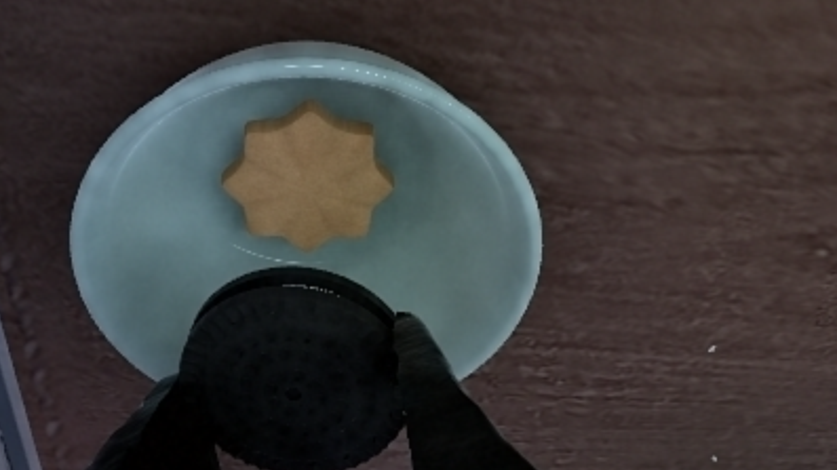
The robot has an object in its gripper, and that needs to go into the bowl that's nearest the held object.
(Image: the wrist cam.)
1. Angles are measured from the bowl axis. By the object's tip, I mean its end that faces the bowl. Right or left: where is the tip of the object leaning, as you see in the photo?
right
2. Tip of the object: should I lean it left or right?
Left.
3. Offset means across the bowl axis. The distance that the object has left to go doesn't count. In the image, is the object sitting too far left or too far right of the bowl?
Left
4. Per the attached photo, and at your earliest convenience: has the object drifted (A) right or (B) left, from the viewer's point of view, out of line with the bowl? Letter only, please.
B
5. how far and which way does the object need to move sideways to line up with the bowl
1.1 mm right
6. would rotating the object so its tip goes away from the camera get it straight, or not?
no
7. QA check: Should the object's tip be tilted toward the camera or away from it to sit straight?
The tip should be tilted 7° toward the camera.
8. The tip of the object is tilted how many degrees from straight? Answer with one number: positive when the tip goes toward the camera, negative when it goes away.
-7°
